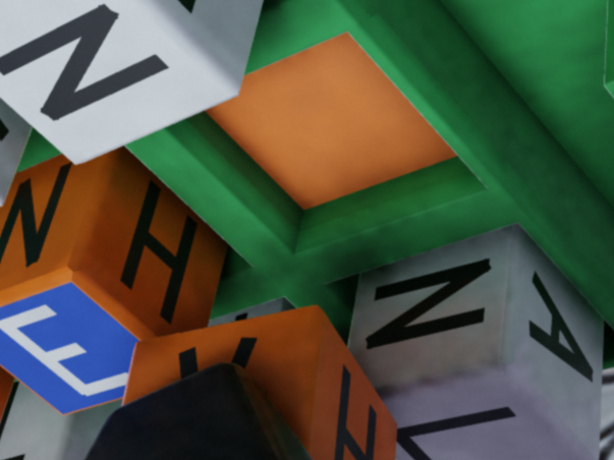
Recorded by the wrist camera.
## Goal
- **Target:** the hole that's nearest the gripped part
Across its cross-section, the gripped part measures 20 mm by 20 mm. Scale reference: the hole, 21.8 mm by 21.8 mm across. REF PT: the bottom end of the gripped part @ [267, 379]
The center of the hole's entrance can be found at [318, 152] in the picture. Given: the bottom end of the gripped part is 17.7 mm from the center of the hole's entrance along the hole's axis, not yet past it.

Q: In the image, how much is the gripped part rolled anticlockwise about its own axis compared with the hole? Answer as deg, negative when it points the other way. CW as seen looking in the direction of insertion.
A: -12

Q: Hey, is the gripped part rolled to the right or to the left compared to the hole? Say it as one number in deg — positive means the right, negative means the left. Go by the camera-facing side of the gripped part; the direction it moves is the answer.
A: 12

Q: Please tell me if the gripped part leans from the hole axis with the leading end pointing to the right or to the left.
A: left

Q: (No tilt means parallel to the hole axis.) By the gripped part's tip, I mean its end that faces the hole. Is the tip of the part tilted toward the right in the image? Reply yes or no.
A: no

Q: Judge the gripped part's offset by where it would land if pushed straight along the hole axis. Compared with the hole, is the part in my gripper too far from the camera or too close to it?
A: It's too far from the camera.

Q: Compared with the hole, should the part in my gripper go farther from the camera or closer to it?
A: It should go closer to the camera.

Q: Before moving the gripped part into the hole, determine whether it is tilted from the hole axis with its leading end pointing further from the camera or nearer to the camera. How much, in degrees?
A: 4 deg further

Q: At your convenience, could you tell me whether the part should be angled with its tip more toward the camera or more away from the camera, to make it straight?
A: Toward

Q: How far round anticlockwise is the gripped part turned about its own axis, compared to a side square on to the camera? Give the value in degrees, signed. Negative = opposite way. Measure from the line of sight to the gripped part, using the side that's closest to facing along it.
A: 30
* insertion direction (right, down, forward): [0.20, -0.72, 0.66]
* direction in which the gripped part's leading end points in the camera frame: [0.14, -0.69, 0.71]
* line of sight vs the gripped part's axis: 54 deg
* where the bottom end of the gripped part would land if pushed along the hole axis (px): [297, 239]
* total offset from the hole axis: 14.1 mm
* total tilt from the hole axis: 5 deg
